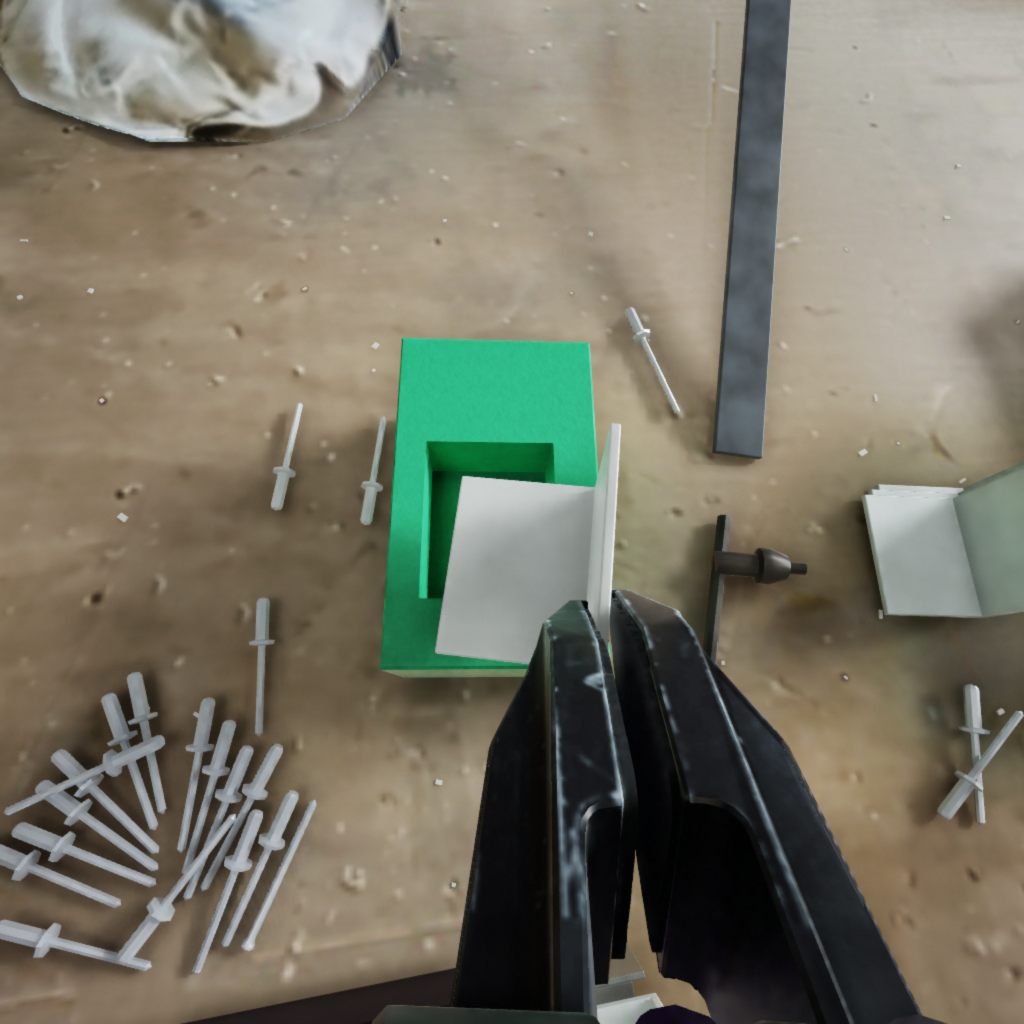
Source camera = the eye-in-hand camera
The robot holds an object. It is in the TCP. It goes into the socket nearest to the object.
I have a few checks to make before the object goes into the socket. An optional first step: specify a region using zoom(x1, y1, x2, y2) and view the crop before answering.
zoom(250, 440, 770, 960)
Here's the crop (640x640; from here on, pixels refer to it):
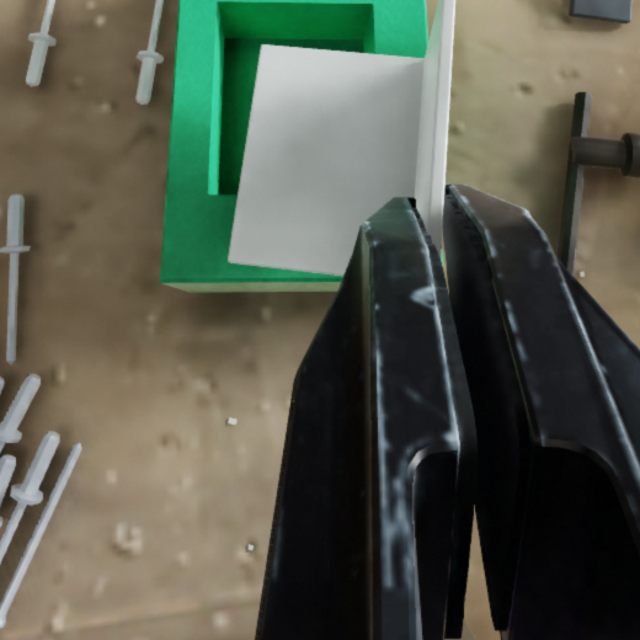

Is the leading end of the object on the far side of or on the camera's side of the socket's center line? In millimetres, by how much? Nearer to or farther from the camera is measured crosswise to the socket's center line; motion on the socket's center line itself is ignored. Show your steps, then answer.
Lower end at [335, 158], socket at [295, 94]
Gap along the axis ≈ 12.0 mm
Pushed straight in, it lands at [331, 171]
Its miss has a component of 71.9 px towards the camera
Scale that way ≈ 4.65 px/mm
Offset = 71.9 / 4.65 = 15.5 mm
Answer: 15.5 mm to the camera's side

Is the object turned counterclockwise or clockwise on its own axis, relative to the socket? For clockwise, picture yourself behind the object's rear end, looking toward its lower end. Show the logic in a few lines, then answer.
Across its lower end, its midline runs from [246, 149] to [426, 167]
Matched to the socket, that would run from [245, 160] to [426, 156]
So it's rolled about 7° clockwise
Answer: Clockwise

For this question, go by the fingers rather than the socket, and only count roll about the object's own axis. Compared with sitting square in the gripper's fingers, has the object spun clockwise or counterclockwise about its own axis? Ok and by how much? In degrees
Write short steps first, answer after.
Across its lower end, its midline runs from [246, 149] to [426, 167]
Square in the fingers, that would run from [245, 158] to [426, 158]
So it's rolled about 6° clockwise
Answer: 6° clockwise

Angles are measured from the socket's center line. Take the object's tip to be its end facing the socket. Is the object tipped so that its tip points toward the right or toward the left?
Its tip points toward the right.

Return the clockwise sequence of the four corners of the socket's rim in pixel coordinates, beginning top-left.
[216, 1], [373, 3], [380, 194], [207, 194]

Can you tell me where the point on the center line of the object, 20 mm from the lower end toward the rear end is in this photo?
[331, 130]

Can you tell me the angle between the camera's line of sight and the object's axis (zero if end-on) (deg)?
13

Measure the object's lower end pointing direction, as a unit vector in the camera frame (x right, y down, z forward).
[0.05, 0.32, 0.94]

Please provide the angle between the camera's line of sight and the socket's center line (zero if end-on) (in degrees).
19

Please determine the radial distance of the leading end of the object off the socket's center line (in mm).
18.3
